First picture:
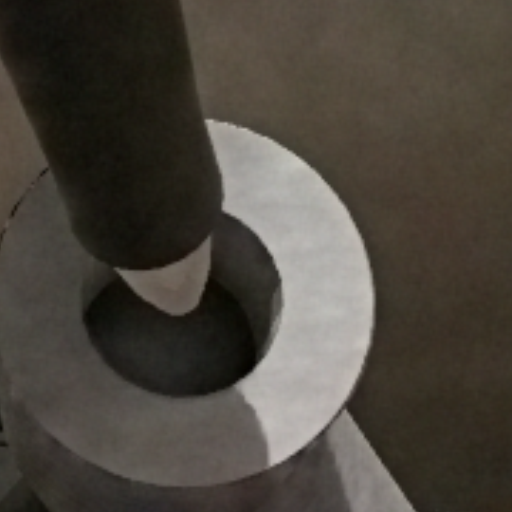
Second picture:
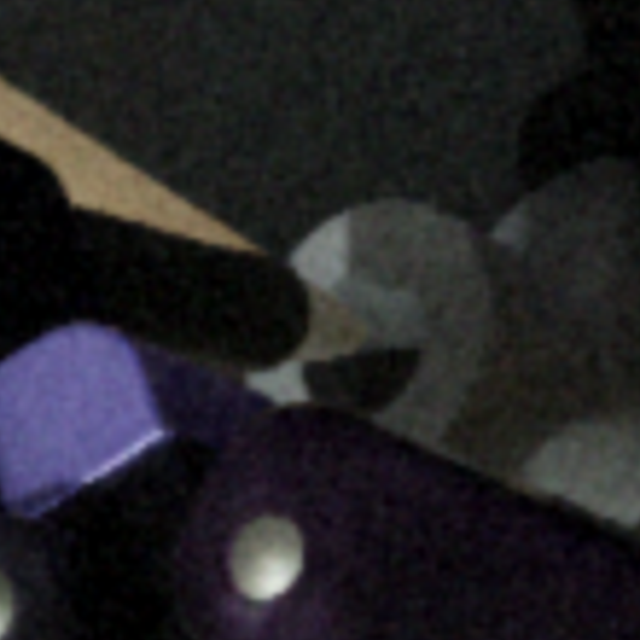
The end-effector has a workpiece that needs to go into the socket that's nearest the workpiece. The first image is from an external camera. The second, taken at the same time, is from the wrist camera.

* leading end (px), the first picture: x=178, y=294
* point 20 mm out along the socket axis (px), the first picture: x=203, y=226
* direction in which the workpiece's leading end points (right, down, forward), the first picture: [0.23, 0.35, 0.91]
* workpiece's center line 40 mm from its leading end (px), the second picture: x=125, y=282
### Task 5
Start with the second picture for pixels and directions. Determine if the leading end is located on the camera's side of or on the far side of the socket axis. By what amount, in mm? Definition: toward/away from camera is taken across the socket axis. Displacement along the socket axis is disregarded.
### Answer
0 mm
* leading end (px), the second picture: x=351, y=334
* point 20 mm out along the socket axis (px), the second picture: x=232, y=286
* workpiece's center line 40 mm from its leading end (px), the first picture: x=85, y=40
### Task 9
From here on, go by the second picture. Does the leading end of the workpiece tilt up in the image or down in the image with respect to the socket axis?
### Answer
up
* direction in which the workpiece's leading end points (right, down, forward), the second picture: [0.54, 0.29, 0.79]
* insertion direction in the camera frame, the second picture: [0.67, 0.42, 0.61]
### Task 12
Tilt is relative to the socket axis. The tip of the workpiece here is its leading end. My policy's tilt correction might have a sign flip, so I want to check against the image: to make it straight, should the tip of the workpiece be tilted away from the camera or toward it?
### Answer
The tip should be tilted toward the camera.
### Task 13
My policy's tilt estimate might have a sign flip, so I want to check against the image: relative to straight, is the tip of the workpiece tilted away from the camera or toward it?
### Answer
The tip is tilted away from the camera.
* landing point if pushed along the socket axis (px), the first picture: x=176, y=301
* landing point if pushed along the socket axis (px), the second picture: x=365, y=340
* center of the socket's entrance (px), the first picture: x=181, y=298
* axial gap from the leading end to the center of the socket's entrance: 2 mm
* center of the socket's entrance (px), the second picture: x=361, y=342
